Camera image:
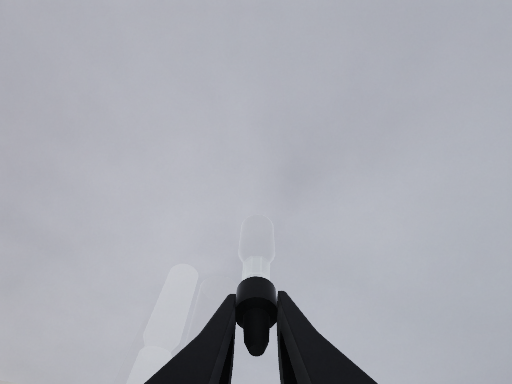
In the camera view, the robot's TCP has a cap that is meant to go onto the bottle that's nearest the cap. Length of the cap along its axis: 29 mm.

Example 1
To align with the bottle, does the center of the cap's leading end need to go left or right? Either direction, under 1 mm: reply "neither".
neither
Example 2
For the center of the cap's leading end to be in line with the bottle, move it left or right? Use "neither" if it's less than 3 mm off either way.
neither
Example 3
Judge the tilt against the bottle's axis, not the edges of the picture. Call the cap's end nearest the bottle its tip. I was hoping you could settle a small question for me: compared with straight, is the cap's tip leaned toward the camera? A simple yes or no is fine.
No
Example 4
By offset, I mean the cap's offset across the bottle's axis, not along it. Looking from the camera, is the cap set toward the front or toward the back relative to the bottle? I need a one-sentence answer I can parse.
It is set toward the back.
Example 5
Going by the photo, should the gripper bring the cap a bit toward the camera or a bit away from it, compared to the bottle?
A bit toward the camera, 2.4 mm.
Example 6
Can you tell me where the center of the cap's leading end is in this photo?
(256, 292)
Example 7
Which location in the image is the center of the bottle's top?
(255, 282)
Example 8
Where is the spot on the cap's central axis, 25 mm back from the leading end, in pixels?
(255, 340)
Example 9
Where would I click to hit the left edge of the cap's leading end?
(236, 292)
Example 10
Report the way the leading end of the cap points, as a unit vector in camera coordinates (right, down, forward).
[0.01, -0.32, 0.95]
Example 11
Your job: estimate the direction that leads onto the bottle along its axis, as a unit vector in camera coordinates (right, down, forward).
[0.02, -0.48, 0.88]
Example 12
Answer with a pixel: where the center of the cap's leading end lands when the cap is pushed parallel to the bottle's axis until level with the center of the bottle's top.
(256, 285)
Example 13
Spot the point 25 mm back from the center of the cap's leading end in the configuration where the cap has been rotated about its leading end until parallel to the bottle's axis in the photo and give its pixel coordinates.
(254, 348)
